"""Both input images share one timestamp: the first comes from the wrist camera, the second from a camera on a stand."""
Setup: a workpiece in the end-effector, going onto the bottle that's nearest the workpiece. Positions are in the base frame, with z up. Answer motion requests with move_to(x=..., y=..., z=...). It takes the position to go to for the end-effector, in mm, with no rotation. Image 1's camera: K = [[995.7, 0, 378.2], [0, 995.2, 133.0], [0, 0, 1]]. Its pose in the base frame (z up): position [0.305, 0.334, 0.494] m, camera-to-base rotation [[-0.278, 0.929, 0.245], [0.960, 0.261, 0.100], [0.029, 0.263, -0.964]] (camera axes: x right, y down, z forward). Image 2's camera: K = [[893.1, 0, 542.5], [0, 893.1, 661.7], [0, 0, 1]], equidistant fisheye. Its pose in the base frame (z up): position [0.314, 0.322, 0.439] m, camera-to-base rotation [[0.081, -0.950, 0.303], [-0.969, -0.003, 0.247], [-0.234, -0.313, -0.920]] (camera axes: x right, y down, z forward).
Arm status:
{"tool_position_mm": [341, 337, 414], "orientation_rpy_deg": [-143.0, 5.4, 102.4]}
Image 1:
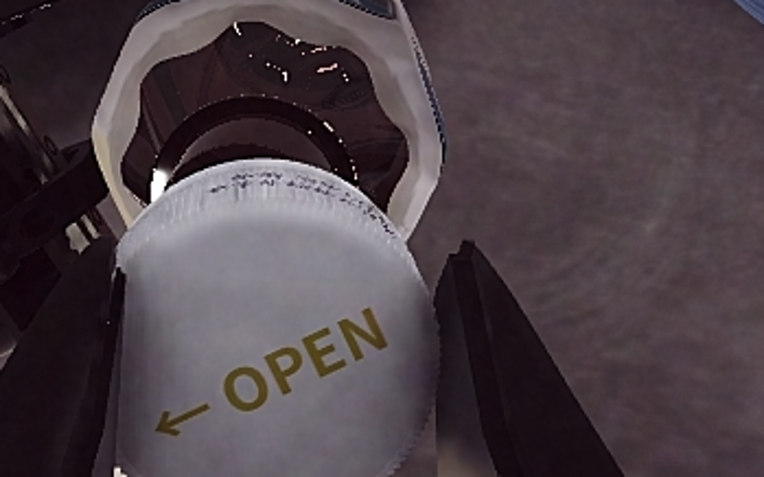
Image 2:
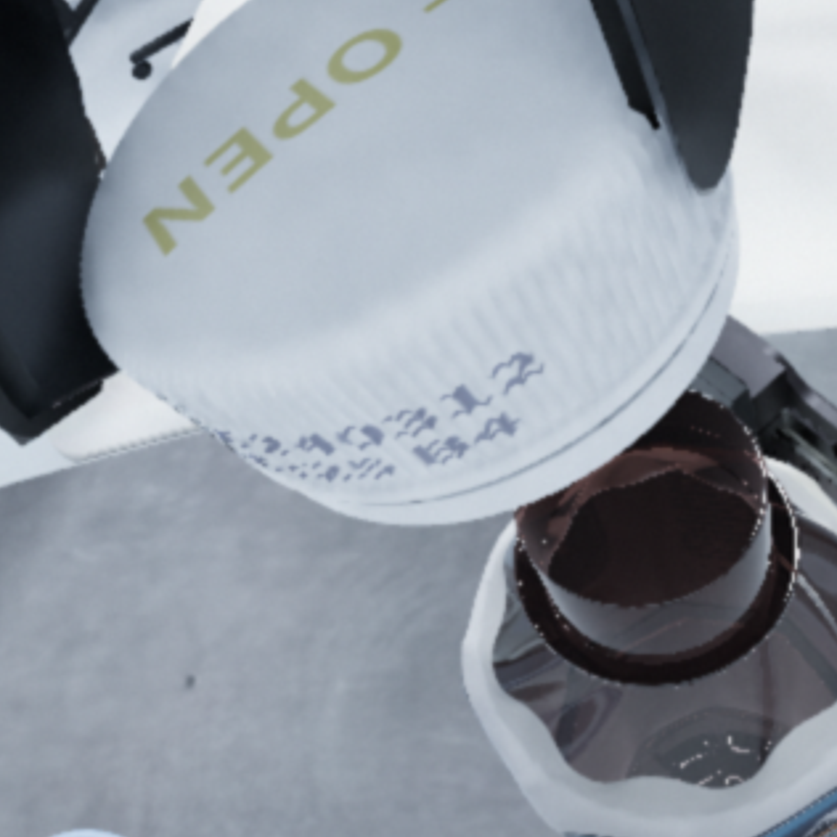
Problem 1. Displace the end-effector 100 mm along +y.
move_to(x=341, y=437, z=414)
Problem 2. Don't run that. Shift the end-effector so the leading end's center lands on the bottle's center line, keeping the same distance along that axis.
move_to(x=349, y=333, z=414)
